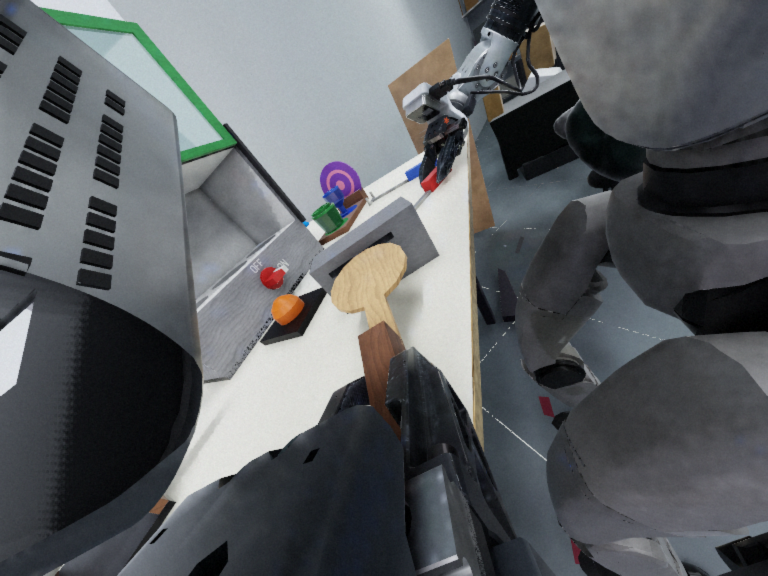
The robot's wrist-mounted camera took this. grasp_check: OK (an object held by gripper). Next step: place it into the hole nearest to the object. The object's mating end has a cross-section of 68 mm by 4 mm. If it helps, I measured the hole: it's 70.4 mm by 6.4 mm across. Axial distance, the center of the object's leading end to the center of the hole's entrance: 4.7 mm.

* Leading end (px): (360, 255)
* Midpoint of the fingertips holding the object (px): (393, 365)
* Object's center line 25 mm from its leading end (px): (365, 269)
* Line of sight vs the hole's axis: 22 degrees
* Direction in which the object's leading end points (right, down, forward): [-0.22, -0.58, 0.78]
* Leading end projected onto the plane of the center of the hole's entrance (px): (360, 253)
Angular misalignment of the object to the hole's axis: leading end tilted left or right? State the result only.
Left
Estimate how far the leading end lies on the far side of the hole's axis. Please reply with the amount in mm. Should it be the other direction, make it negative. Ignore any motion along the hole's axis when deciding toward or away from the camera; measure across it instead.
-2.5
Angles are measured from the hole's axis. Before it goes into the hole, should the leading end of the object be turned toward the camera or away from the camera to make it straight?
away
